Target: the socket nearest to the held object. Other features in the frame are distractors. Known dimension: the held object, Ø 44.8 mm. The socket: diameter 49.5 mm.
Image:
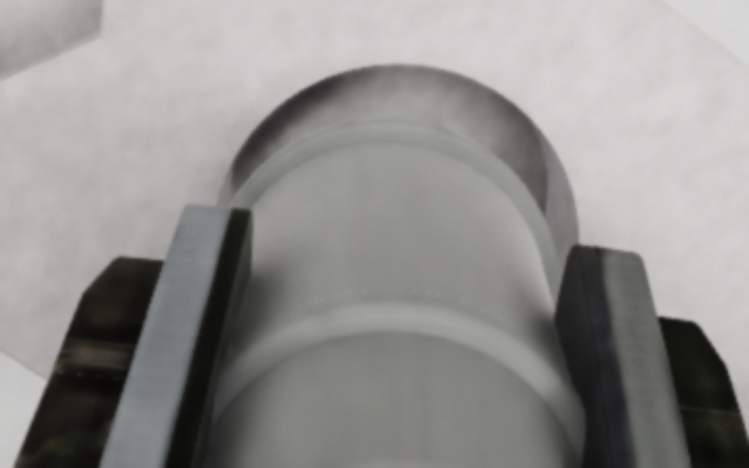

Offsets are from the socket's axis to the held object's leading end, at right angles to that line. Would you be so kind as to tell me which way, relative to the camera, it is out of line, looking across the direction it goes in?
Away from the camera

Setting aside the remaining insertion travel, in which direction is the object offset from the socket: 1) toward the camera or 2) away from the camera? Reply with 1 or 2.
2

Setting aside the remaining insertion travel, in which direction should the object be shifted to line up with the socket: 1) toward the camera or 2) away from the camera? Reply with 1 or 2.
1

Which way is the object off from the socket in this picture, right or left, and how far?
Left, 2 mm

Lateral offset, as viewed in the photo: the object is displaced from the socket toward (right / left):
Left

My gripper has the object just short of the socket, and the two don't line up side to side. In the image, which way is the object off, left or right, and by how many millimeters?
Left, 2 mm
